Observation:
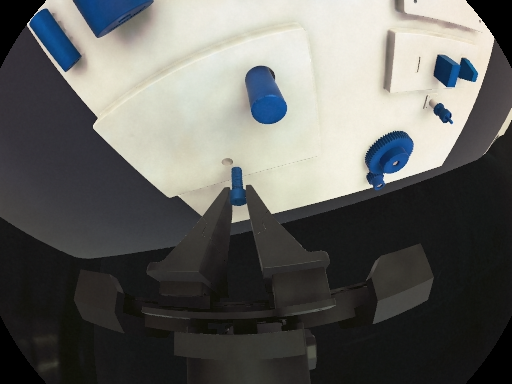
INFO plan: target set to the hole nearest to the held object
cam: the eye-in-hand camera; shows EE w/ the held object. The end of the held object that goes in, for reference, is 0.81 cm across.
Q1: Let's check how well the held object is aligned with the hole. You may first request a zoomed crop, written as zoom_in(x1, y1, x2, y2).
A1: zoom_in(180, 120, 280, 220)
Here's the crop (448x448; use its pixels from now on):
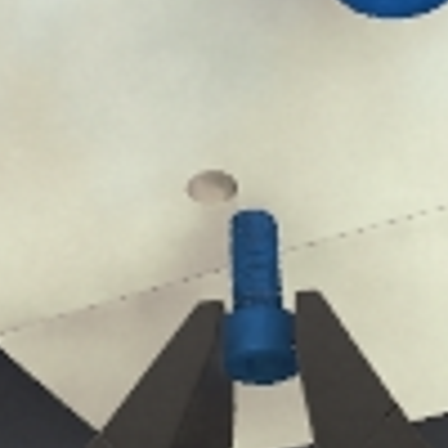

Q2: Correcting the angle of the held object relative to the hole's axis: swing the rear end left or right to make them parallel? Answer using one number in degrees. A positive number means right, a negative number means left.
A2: 0.0

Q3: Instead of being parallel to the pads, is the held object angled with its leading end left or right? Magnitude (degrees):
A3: left, 1.6°

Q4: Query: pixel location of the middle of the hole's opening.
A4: [211, 189]

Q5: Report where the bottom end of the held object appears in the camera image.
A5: [253, 222]

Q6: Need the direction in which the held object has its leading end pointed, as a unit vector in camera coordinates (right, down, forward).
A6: [-0.11, -0.86, 0.50]

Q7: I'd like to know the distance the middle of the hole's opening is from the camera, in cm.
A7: 15.8 cm

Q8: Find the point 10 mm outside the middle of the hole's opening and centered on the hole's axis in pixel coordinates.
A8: [213, 232]

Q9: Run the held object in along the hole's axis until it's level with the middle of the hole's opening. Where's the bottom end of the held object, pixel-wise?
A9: [250, 177]
